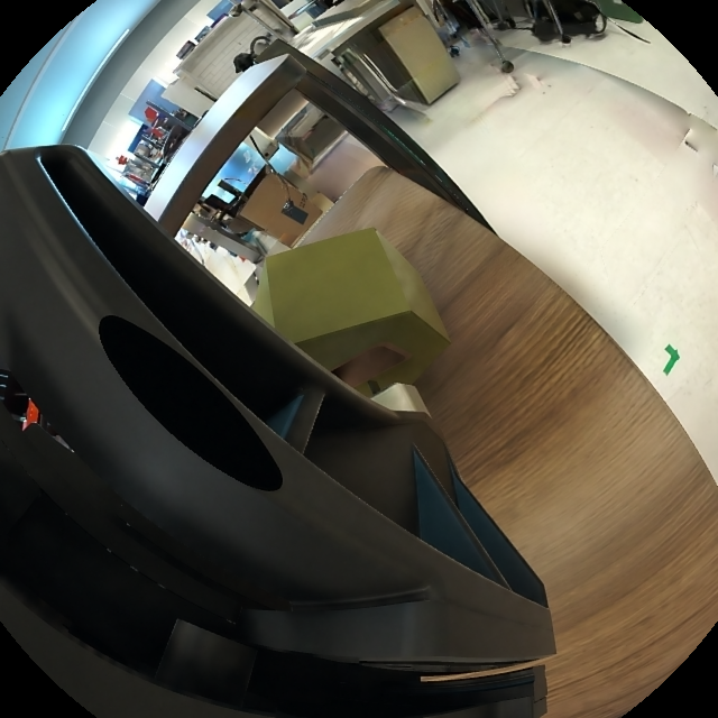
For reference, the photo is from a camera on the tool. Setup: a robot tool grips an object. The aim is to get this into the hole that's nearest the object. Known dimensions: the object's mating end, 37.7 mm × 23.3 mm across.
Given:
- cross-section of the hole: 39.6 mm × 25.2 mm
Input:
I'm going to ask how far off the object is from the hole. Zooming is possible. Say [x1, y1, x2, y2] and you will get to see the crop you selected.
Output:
[240, 300, 410, 470]
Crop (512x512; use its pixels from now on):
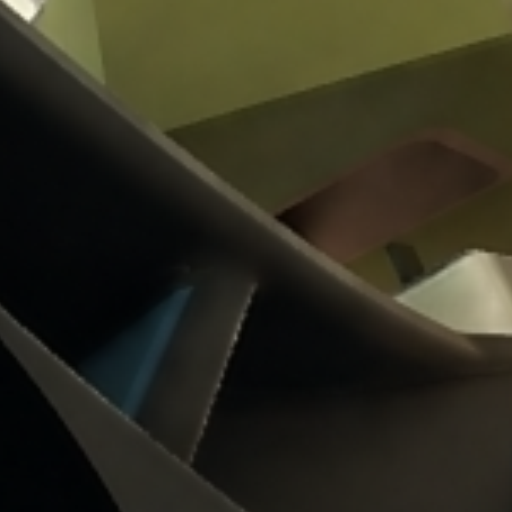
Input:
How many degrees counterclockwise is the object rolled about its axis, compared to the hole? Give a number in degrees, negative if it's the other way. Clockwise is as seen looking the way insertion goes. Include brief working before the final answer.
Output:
Across its leading end, its midline runs from (327, 294) to (402, 242)
Matched to the hole, that would run from (326, 294) to (402, 242)
So it's rolled about 1° counterclockwise
Answer: 1
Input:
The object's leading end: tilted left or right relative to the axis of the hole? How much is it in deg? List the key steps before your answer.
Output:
Leading end at (363, 269)
10 mm back along its center line: (394, 332)
If it were straight, that would be at (383, 336)
The difference has a component of 11.0 px right
At about 7.47 px/mm, that's 11.0 / 7.47 = 1.5 mm
Its back end leans asin(1.5 / 10) = 9° that way, so its leading end points left
Answer: Left, 9 degrees
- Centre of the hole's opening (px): (352, 218)
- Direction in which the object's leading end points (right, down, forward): [-0.40, -0.82, 0.41]
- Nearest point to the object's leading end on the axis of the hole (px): (366, 268)
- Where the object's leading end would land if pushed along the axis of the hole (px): (349, 219)
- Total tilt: 9 degrees
